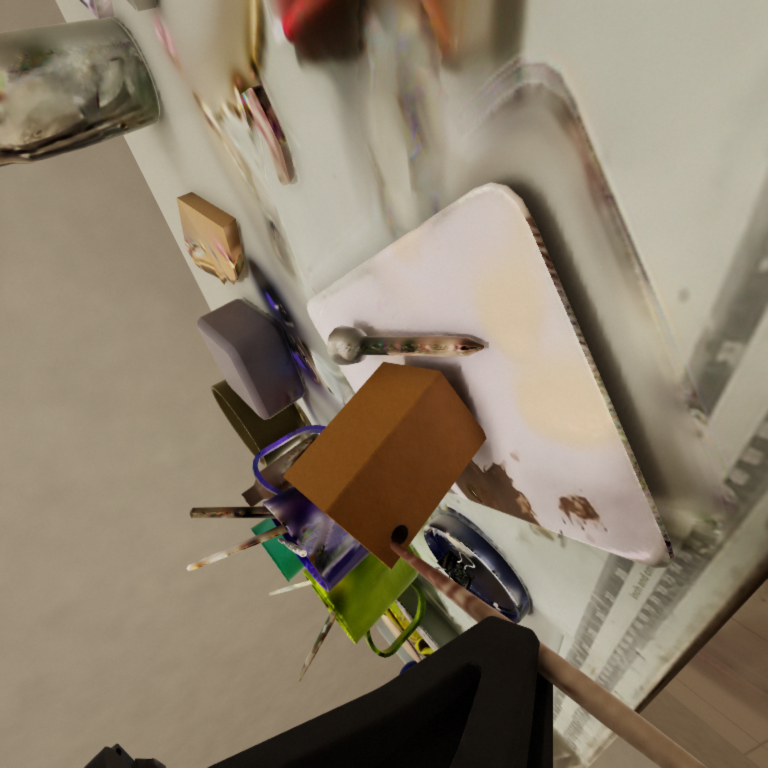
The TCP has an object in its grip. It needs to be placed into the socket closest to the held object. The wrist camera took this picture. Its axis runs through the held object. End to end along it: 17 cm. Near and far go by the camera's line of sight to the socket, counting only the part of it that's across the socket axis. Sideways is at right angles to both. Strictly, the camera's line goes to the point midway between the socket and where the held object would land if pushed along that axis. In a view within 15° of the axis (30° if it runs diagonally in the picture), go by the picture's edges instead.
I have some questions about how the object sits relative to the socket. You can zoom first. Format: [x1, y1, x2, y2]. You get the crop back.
[330, 500, 430, 600]
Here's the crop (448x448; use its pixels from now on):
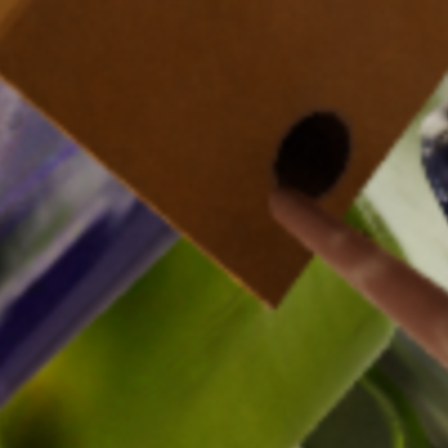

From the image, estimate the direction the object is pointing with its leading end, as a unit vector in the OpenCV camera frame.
[-0.41, 0.00, 0.91]

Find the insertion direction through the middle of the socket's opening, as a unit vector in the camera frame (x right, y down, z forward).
[-0.54, -0.13, 0.83]

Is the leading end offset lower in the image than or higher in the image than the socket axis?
Lower

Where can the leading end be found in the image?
[276, 197]

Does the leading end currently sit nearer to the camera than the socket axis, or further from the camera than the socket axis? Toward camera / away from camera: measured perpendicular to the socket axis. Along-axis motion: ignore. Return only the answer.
Nearer

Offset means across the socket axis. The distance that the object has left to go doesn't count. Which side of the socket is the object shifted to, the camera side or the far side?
The camera side, 2.4 mm.

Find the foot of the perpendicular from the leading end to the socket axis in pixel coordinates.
[322, 163]

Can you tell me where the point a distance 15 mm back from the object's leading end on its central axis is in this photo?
[353, 256]

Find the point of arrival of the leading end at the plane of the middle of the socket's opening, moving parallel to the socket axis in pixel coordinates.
[267, 190]

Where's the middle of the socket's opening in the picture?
[313, 156]

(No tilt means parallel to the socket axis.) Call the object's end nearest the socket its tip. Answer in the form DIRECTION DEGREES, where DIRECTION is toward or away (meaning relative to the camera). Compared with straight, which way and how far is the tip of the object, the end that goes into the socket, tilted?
away 12
